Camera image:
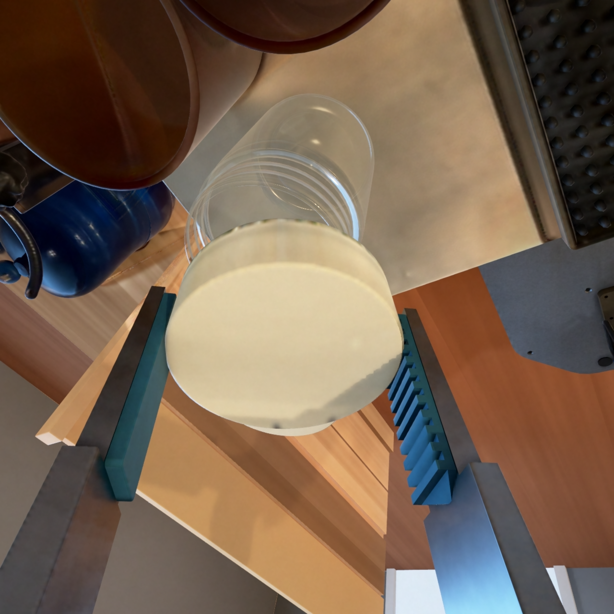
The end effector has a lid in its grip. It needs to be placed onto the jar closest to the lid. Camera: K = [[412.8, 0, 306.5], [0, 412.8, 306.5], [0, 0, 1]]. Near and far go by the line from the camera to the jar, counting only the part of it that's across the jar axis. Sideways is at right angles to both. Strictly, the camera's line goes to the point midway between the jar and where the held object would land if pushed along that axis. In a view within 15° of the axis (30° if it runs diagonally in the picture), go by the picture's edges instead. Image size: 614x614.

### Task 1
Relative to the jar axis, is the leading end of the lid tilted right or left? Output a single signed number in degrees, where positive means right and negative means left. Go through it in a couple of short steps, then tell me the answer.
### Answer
Leading end at [285, 310]
20 mm back along its center line: [285, 361]
If it were straight, that would be at [268, 359]
The difference has a component of 16.2 px right
At about 3.85 px/mm, that's 16.2 / 3.85 = 4.2 mm
Its back end leans asin(4.2 / 20) = 12° that way, so its leading end points left
Answer: -12

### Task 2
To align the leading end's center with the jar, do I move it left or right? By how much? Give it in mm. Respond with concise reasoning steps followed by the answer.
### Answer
Leading end at [285, 310], jar at [264, 260]
Gap along the axis ≈ 19.8 mm
Pushed straight on, it lands at [299, 272]
Its miss has a component of 37.1 px right
Scale that way ≈ 3.03 px/mm
Offset = 37.1 / 3.03 = 12.2 mm
Answer: 12.2 mm left
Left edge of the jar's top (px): [184, 226]
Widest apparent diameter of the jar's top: 171 px
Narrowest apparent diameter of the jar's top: 135 px
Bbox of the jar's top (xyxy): [184, 179, 347, 323]
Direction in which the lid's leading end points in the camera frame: [-0.04, -0.64, 0.76]
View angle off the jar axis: 37°
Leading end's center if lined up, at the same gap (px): [246, 297]
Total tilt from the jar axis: 13°
